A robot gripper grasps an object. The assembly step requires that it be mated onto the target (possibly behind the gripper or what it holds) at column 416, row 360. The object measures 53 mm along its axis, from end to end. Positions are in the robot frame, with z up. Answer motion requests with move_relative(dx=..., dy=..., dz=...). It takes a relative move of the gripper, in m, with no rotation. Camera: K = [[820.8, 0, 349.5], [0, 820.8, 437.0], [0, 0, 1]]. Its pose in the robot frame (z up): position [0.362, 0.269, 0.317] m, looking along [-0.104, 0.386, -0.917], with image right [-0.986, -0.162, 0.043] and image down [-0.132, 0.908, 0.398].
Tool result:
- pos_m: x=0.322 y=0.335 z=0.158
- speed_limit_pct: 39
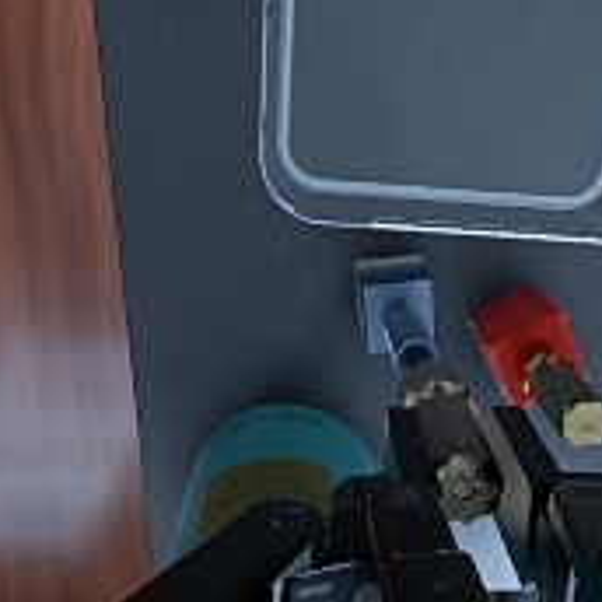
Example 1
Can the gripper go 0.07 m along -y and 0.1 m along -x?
move_relative(dx=-0.100, dy=-0.070, dz=0.000)
